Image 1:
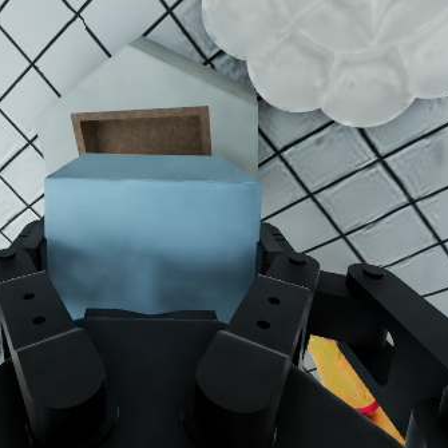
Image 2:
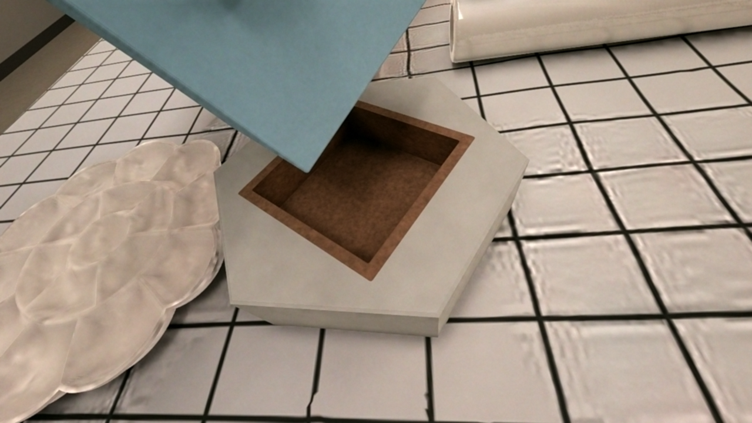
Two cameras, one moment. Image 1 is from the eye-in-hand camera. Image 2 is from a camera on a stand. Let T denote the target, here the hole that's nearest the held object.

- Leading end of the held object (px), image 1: (150, 220)
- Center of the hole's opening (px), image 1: (144, 173)
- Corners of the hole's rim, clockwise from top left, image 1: (78, 121), (200, 115), (207, 223), (99, 220)
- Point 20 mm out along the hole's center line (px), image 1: (137, 189)
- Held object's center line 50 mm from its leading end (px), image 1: (150, 258)
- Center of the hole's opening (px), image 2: (353, 165)
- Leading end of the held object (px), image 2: (313, 71)
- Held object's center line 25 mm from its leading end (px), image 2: (261, 12)
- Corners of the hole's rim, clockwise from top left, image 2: (251, 190), (343, 102), (460, 140), (369, 264)
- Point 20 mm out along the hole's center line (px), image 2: (342, 134)
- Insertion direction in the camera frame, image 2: [0.17, 0.54, 0.82]
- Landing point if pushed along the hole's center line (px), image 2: (342, 149)
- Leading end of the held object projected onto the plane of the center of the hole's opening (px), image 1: (164, 182)

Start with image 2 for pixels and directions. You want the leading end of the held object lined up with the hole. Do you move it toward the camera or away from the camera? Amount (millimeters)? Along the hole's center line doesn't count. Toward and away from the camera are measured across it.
Toward, 13.7 mm

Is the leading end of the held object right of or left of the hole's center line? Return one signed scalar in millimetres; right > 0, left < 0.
-2.3

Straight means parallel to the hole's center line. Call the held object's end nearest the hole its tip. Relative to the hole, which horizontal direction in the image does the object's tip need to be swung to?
Left

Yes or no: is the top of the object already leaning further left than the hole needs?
yes

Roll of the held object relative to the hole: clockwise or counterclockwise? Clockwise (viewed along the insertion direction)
Clockwise

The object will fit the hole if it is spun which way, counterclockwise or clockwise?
counterclockwise

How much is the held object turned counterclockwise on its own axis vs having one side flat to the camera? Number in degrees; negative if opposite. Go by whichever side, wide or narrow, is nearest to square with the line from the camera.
19.2

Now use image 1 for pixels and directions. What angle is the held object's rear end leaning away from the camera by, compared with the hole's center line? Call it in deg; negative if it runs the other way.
-21.5

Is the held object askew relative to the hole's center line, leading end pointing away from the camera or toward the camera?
Away
